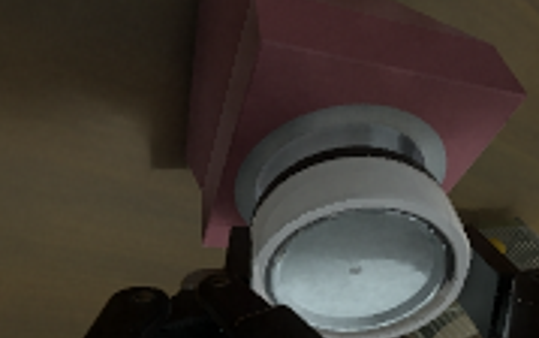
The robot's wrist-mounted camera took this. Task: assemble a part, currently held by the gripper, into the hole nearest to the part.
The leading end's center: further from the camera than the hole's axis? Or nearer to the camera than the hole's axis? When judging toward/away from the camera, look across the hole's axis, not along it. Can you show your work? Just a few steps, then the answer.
Leading end at [347, 226], hole at [339, 189]
Gap along the axis ≈ 29.1 mm
Pushed straight in, it lands at [333, 168]
Its miss has a component of 21.1 px nearer to the camera
Scale that way ≈ 1.6 px/mm
Offset = 21.1 / 1.6 = 13.2 mm
Answer: nearer
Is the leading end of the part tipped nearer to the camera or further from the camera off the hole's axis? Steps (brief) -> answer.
If it were straight, the part would be seen about 54° from end-on
It's seen about 43° from end-on
Its rear end leans 54 - 43 = 11° nearer to the camera, so its leading end points further from the camera
Answer: further
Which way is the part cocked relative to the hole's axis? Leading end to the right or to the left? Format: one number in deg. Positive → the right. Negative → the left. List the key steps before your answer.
Leading end at [347, 226]
20 mm back along its center line: [355, 266]
If it were straight, that would be at [358, 273]
The difference has a component of 1.0 px to the left
At about 3.0 px/mm, that's 1.0 / 3.0 = 0.3 mm
Its rear end leans asin(0.3 / 20) = 1° that way, so its leading end points to the right
Answer: 1
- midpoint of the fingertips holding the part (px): [346, 241]
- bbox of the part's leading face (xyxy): [250, 143, 444, 289]
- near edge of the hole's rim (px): [325, 126]
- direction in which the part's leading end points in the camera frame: [-0.03, -0.64, 0.77]
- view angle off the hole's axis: 50 degrees
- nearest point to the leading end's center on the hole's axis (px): [353, 245]
